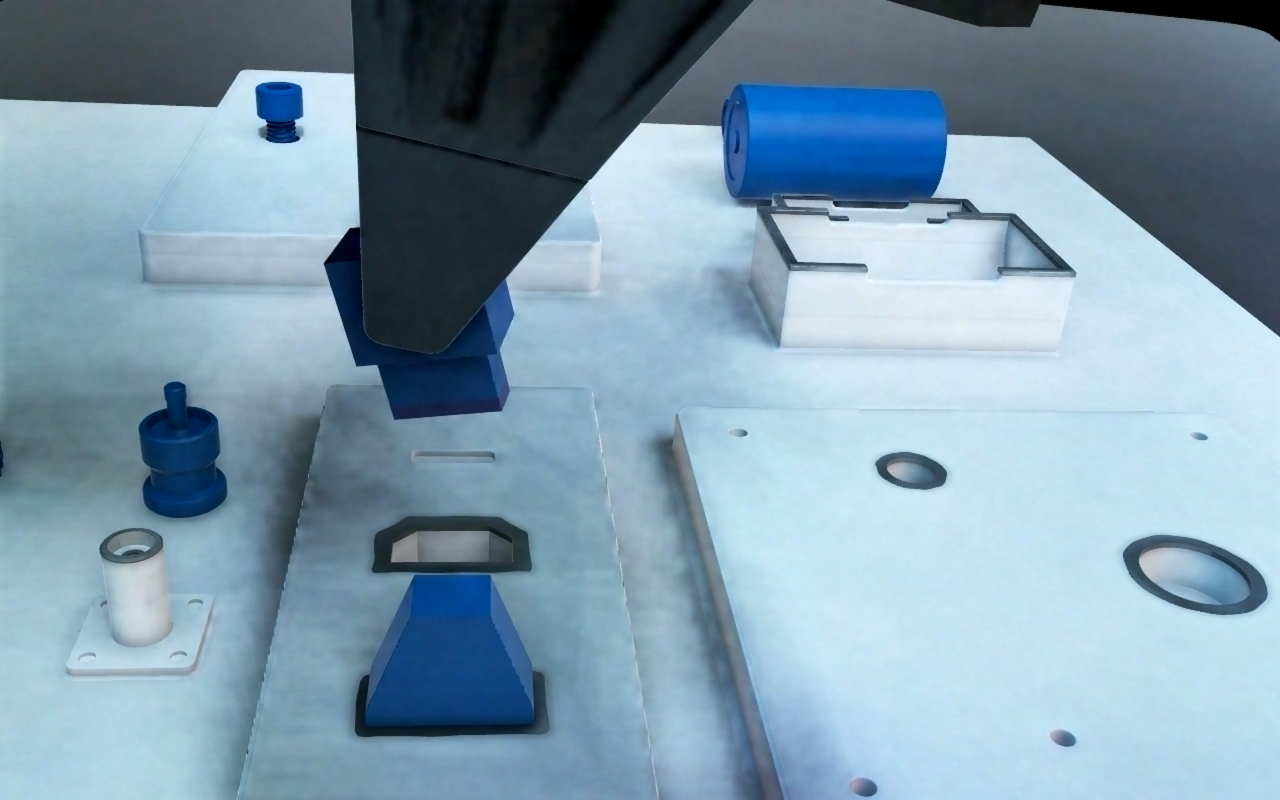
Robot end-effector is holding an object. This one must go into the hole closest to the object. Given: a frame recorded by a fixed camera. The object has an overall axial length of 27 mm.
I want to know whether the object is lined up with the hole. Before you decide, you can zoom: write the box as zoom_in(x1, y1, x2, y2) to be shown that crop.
zoom_in(280, 310, 620, 650)
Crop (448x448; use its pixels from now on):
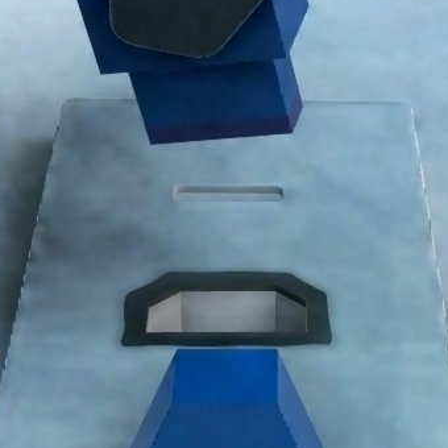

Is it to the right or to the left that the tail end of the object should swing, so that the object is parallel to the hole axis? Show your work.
Leading end at (229, 120)
10 mm back along its center line: (207, 43)
If it were straight, that would be at (229, 40)
The difference has a component of 22.1 px to the left
At about 9.22 px/mm, that's 22.1 / 9.22 = 2.4 mm
Its tail end leans asin(2.4 / 10) = 14° that way, so its leading end points to the right
Answer: right

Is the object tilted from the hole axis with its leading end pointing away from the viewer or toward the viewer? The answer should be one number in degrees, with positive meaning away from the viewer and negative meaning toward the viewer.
2

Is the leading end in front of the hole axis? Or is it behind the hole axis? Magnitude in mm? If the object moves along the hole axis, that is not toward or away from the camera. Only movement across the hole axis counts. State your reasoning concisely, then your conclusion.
Leading end at (229, 120), hole at (228, 307)
Gap along the axis ≈ 23.8 mm
Pushed straight in, it lands at (228, 297)
Its miss has a component of 9.8 px away from the viewer
Scale that way ≈ 4.71 px/mm
Offset = 9.8 / 4.71 = 2.1 mm
Answer: behind, 2.1 mm
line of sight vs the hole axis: 56°
